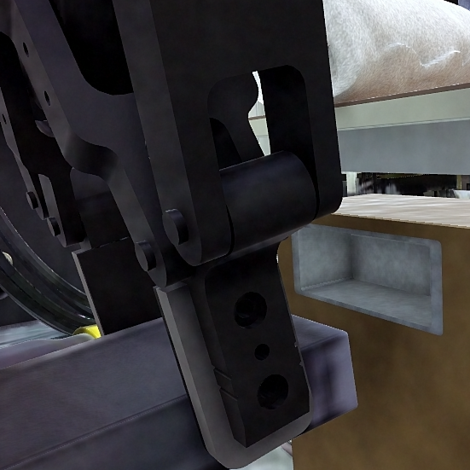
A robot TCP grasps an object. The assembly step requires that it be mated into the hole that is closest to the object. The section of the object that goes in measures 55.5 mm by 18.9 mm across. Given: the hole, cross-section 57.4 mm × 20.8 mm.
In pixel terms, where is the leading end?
(287, 344)
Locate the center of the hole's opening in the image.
(356, 271)
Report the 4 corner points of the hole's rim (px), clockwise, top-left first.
(296, 226), (429, 244), (432, 328), (301, 290)
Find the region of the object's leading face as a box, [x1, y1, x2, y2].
[230, 293, 360, 408]
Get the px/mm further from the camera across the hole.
2.2
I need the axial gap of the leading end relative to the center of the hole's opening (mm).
24.8
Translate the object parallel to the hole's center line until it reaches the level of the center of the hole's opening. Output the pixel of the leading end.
(361, 322)
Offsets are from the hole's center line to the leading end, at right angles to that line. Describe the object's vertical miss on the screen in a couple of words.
Too far down
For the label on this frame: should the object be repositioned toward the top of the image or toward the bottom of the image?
Top
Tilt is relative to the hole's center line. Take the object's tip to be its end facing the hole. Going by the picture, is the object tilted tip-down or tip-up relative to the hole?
tip-up
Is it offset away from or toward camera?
Away
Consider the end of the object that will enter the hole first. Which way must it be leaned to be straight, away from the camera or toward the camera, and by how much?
Away from the camera, 2°
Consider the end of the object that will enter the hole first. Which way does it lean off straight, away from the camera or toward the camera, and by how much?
Toward the camera, 2°
